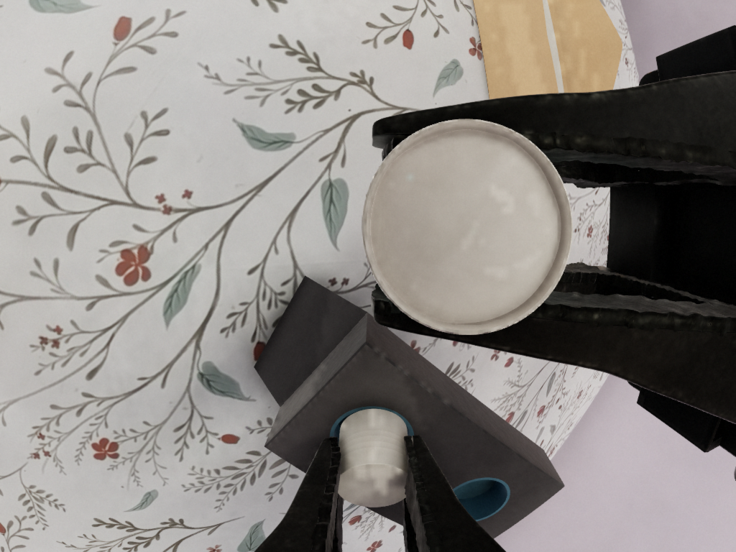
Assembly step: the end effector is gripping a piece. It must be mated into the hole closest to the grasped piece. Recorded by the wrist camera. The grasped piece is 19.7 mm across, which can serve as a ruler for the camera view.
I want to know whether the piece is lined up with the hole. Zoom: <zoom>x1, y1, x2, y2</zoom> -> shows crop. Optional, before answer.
<zoom>280, 370, 440, 530</zoom>
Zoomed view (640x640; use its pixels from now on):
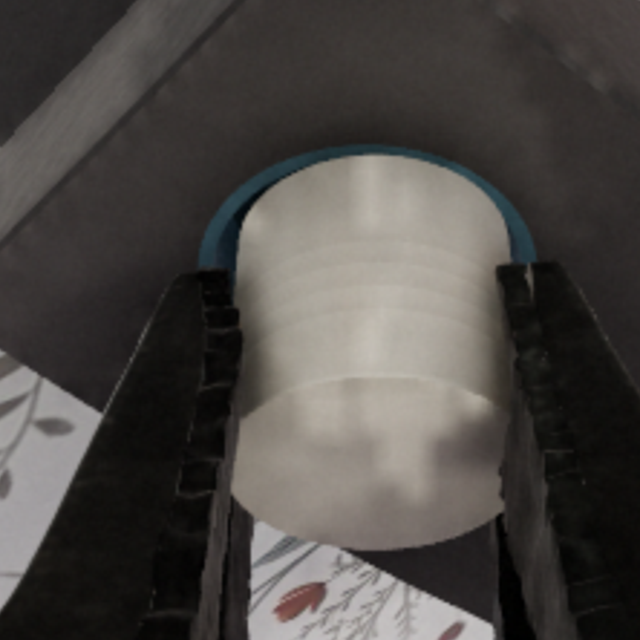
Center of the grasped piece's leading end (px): (373, 251)
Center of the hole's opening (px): (367, 281)
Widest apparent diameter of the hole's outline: 309 px
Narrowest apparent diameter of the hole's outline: 231 px
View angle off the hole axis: 39 degrees
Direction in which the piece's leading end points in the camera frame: [0.00, -0.35, 0.94]
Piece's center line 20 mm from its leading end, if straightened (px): (372, 441)
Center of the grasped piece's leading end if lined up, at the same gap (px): (367, 297)
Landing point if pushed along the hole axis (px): (373, 236)

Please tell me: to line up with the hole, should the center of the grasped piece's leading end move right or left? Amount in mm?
Left, 0.5 mm

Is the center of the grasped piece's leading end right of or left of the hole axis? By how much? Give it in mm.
Right, 0.5 mm

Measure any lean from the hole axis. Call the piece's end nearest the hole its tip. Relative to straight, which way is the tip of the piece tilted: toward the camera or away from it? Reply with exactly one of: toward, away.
toward

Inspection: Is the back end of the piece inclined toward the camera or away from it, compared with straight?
The back end is inclined 7° away from the camera.

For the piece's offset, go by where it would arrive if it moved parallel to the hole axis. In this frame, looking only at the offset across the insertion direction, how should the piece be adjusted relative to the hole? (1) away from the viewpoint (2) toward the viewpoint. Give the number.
1

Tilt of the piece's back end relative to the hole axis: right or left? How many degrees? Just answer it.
Right, 1 degree
